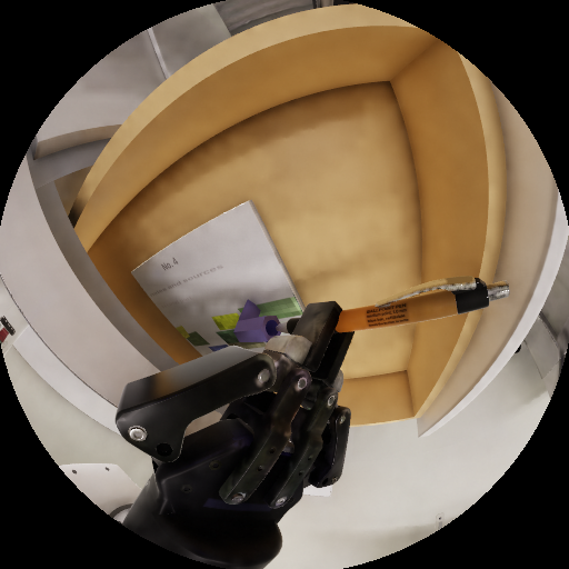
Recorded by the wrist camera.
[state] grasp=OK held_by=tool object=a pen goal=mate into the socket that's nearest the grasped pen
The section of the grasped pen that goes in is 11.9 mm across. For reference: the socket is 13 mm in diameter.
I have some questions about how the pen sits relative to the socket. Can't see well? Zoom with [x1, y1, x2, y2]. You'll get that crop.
[210, 260, 330, 380]
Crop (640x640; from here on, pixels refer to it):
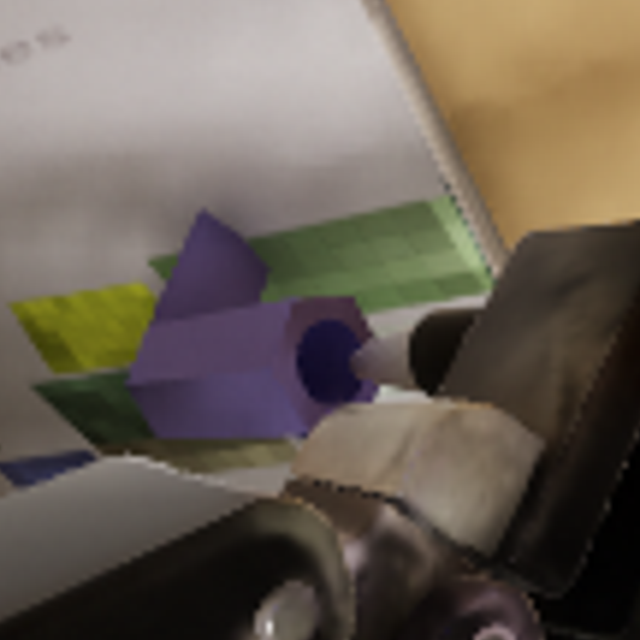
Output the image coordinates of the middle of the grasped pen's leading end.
(359, 363)
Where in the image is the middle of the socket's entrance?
(332, 363)
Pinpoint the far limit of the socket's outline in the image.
(365, 359)
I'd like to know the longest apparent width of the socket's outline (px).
89 px
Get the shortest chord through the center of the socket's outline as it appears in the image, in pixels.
68 px
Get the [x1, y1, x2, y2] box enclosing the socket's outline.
[296, 319, 365, 407]
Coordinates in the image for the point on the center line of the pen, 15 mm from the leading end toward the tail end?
(432, 357)
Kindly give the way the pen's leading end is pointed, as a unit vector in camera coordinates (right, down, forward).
[-0.64, 0.22, 0.74]
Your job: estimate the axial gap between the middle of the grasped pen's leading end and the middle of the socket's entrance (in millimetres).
9.1 mm
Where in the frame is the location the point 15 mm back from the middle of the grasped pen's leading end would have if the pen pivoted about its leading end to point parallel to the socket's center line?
(438, 353)
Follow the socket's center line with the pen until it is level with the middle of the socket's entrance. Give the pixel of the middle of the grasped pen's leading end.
(317, 368)
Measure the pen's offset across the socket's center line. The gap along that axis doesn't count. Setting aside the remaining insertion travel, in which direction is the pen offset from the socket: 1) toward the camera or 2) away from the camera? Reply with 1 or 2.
1
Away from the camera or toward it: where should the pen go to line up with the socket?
Away from it
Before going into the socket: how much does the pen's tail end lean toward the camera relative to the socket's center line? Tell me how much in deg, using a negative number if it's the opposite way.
4
